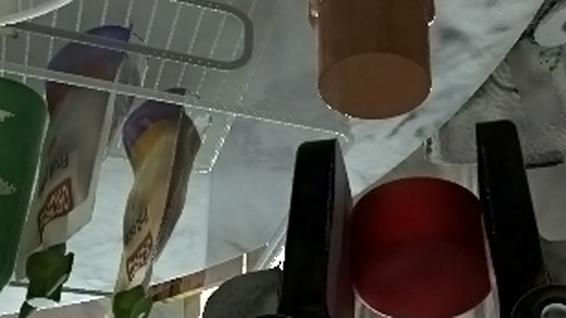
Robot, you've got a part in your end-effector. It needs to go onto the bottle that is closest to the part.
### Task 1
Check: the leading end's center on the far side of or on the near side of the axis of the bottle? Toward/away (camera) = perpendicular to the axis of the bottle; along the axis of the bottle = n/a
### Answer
Near side

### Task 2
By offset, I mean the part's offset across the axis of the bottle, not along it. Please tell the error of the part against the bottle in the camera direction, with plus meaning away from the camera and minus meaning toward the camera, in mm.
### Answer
-2.5 mm

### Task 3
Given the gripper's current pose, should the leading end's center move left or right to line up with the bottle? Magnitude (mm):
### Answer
7.0 mm left

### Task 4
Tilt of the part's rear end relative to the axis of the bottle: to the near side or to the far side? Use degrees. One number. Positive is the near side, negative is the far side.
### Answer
12

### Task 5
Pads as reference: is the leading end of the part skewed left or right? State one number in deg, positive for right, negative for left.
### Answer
2
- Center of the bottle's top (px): (374, 88)
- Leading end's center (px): (418, 224)
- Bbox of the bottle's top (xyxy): [317, 52, 431, 120]
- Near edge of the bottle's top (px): (372, 52)
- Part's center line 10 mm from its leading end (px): (419, 272)
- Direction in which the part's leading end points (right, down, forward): [-0.01, -0.71, 0.70]
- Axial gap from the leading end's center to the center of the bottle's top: 31.3 mm
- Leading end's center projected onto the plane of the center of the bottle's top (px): (410, 79)
